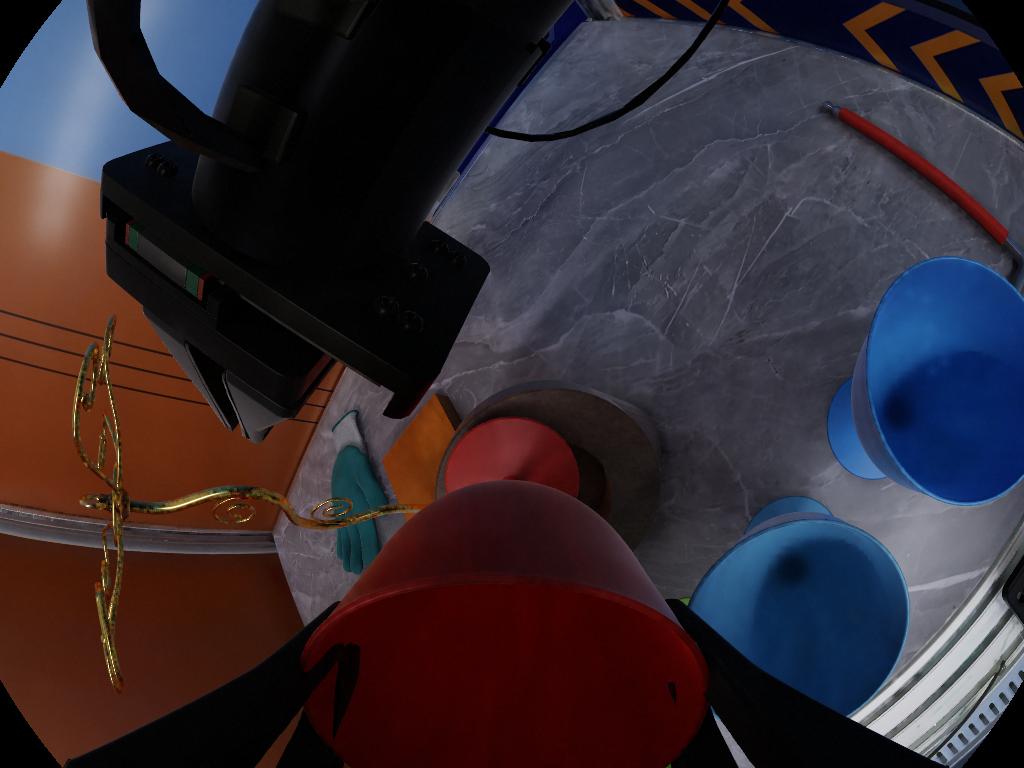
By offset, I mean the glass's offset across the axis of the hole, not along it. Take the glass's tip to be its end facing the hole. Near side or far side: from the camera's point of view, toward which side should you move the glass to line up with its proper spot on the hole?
Far side

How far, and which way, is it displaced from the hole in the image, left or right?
21.0 mm left

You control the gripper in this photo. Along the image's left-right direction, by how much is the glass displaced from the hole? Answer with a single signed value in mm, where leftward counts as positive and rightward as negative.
+21.0 mm

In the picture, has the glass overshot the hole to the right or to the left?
It has overshot to the left.

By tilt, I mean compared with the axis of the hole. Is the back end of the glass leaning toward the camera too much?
Yes

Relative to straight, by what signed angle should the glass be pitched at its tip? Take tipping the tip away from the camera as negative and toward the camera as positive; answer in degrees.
+5°

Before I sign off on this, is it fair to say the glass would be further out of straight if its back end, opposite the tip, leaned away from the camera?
No
